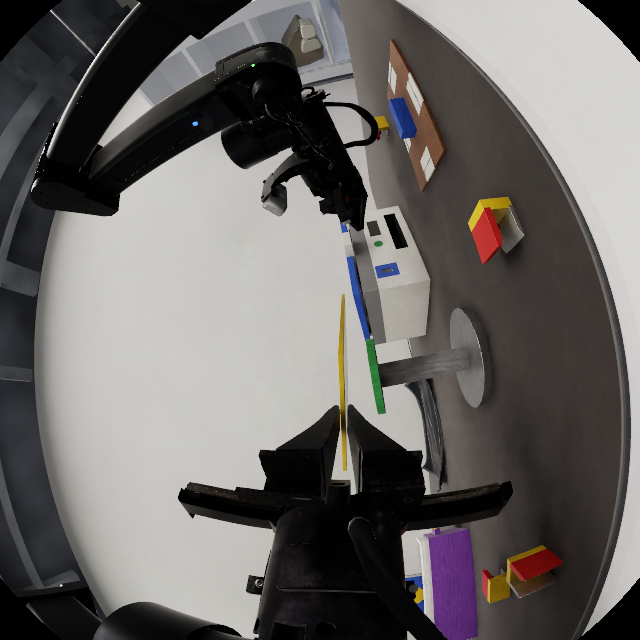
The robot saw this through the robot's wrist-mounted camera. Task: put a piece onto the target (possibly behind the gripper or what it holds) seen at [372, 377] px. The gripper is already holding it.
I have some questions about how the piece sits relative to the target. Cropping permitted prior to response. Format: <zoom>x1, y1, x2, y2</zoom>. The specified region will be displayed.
<zoom>210, 270, 450, 510</zoom>
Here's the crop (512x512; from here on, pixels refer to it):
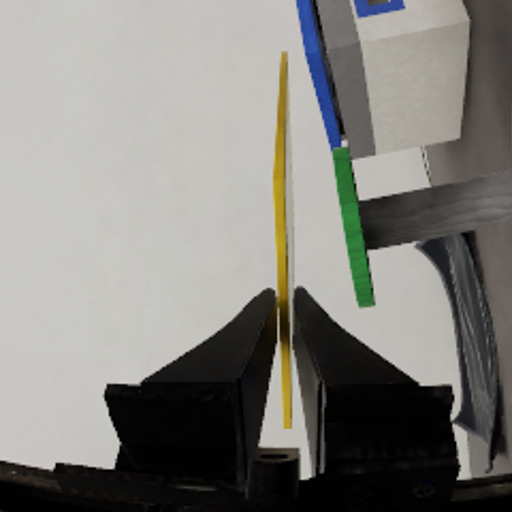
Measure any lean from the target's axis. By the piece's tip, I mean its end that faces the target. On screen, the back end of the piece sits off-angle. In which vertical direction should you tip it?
Down
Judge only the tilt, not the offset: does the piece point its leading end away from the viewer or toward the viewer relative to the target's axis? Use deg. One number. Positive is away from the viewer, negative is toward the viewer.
6
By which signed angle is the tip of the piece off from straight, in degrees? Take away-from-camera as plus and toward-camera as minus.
+6°
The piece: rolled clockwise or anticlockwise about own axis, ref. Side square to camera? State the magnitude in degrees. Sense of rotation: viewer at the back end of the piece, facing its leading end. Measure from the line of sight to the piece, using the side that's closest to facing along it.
clockwise, 30°
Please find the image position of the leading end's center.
[290, 216]
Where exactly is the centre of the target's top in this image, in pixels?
[346, 228]
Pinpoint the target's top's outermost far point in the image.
[349, 226]
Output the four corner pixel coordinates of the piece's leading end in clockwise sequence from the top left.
[287, 51], [294, 234], [291, 429], [283, 179]
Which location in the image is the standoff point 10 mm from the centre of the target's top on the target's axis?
[324, 232]
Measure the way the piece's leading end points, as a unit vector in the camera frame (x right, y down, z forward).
[0.99, -0.04, -0.11]
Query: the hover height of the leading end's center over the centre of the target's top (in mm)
21 mm
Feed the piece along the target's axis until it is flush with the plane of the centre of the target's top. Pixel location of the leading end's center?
[341, 207]
